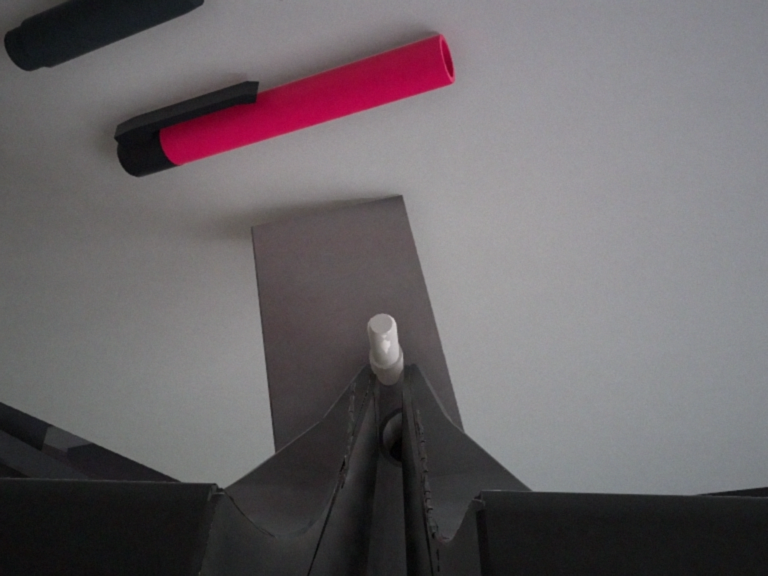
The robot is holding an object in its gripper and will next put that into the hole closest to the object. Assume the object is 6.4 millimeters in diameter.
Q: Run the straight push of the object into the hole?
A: No. Shift the object 0.0086 m closer to the camera. Then slide it straight in.
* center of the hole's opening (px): [409, 436]
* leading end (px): [388, 375]
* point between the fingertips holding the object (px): [389, 358]
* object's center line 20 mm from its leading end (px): [382, 329]
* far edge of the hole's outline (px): [404, 411]
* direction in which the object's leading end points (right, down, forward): [0.07, 0.52, 0.85]
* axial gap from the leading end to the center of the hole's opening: 0.0130 m
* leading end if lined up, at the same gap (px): [405, 412]
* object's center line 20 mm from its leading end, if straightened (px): [378, 326]
